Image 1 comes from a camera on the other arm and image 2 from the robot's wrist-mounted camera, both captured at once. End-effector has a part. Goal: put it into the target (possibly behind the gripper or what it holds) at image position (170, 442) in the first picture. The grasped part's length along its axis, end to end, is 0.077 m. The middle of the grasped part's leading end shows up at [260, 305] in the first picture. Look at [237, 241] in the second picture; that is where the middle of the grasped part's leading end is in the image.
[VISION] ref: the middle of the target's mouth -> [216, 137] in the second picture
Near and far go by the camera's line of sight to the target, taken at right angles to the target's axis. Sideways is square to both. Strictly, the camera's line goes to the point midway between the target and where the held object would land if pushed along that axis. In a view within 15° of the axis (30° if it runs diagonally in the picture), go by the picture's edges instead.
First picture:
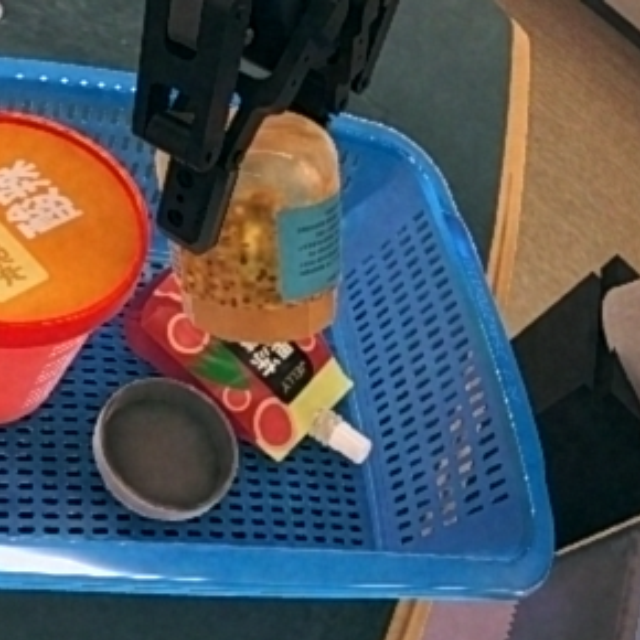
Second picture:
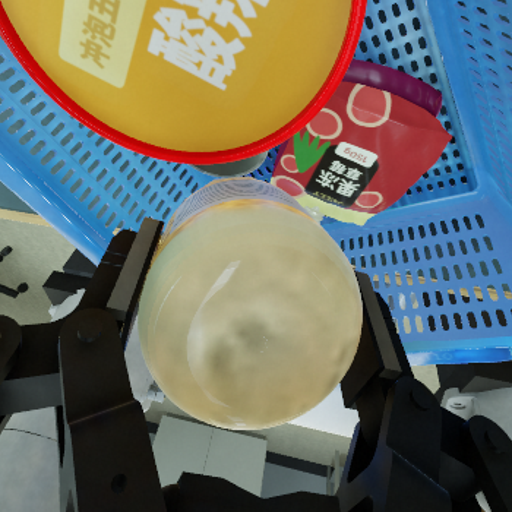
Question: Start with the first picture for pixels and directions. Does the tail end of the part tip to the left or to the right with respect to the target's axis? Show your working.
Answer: Leading end at [260, 305]
50 mm back along its center line: [249, 189]
If it were straight, that would be at [311, 230]
The difference has a component of 75.8 px to the left
At about 2.82 px/mm, that's 75.8 / 2.82 = 26.9 mm
Its tail end leans asin(26.9 / 50) = 33° that way, so its leading end points to the right
So: Left

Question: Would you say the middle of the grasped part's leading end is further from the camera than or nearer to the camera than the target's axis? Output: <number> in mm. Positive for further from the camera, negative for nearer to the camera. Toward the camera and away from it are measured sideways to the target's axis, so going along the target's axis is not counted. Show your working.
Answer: The first picture: leading end at [260, 305], target at [170, 442]
The second picture: leading end at [237, 241], target at [216, 137]
Let g be the gap along the axis, d the offset away from the first picture's camera, and s the offset to the right in the first picture
s ≈ -2.6 mm
In the first picture it looks 68.0 mm out along the axis: 0.52 g + 0.86 d + 0.01 s = 68.0
In the second picture it looks 40.2 mm out along the axis: 0.62 g - 0.22 d + 0.76 s = 40.2
Solving: g = 79.1 mm, d = 31.3 mm
So: 31.3

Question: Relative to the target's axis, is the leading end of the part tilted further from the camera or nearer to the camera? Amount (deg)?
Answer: Nearer, 14 deg
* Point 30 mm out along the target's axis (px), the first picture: [190, 414]
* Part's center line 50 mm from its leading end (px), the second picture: [247, 293]
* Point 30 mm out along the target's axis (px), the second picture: [203, 165]
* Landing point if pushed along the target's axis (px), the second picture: [264, 144]
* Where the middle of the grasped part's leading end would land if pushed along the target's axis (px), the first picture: [197, 395]

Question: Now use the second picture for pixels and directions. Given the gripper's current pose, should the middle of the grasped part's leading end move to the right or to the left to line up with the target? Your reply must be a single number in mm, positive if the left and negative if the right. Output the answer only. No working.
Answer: 30.5

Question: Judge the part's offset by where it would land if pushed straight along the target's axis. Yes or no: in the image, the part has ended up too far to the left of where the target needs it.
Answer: No
